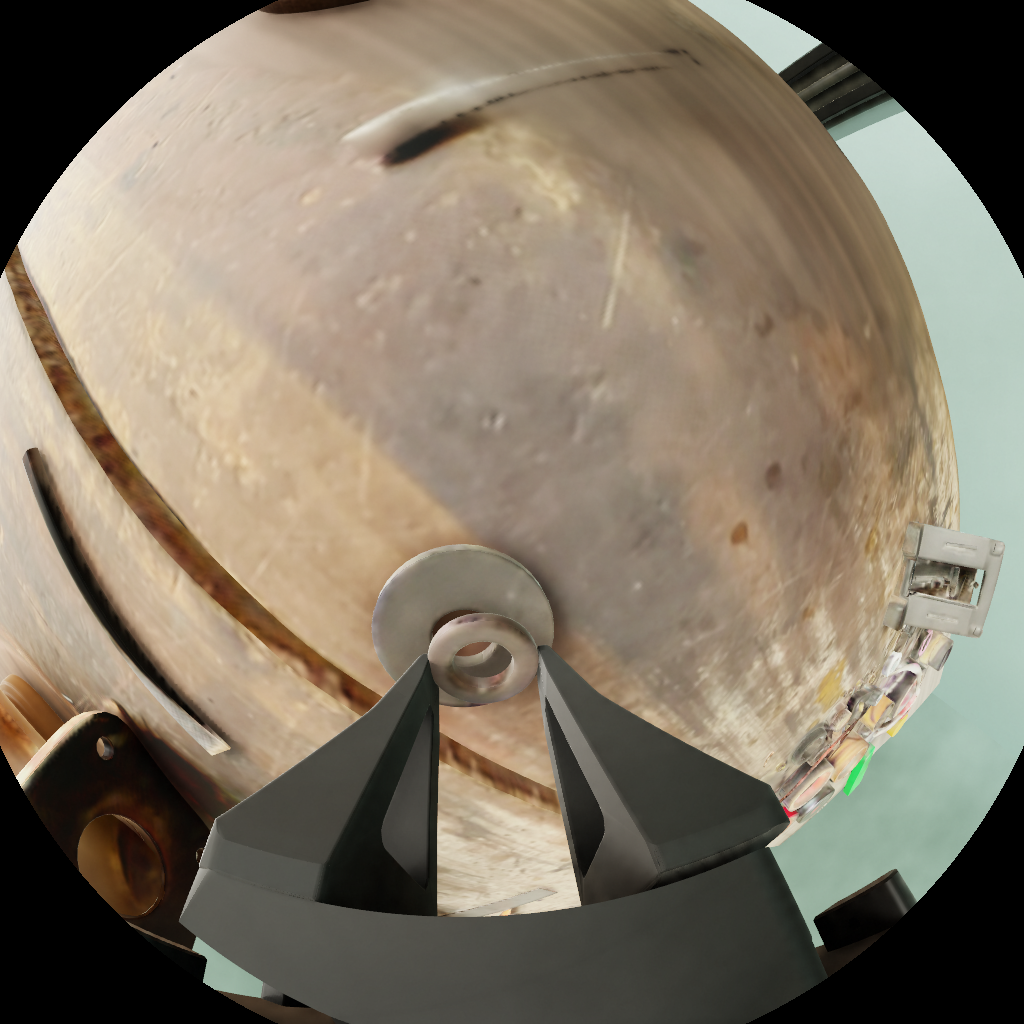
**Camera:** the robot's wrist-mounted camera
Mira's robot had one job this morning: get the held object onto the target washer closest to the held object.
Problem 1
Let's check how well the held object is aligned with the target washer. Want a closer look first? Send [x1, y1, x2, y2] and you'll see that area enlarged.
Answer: [270, 410, 700, 840]
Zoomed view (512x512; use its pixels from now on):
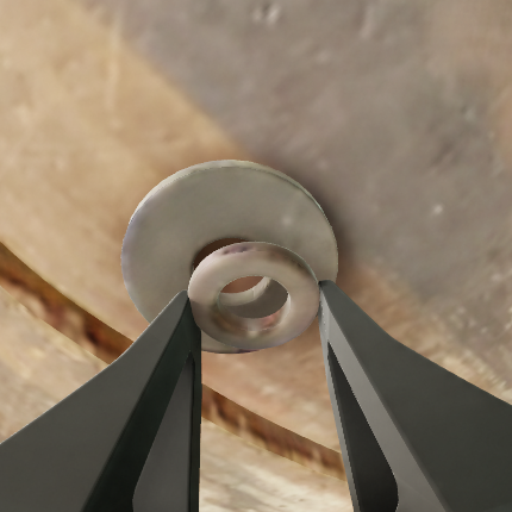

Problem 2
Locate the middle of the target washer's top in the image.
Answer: (231, 273)

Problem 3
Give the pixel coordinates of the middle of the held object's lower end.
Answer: (253, 293)

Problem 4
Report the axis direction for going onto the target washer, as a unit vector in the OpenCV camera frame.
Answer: [-0.15, -0.26, 0.95]

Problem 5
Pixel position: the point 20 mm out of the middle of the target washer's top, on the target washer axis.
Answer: (236, 325)

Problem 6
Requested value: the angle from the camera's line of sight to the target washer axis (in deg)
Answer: 34°

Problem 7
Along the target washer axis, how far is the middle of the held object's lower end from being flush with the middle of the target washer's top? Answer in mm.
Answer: 8 mm

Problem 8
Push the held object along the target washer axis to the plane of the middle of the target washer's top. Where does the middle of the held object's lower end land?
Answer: (250, 275)

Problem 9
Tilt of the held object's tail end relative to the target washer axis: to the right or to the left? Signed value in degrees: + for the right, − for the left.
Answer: -4

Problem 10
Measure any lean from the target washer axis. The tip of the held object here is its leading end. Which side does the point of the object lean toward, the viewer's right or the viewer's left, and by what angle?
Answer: The viewer's right, 4°

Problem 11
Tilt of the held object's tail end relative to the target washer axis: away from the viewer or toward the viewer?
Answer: away

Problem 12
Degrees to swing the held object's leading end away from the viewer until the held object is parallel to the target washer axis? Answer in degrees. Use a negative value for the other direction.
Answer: +6
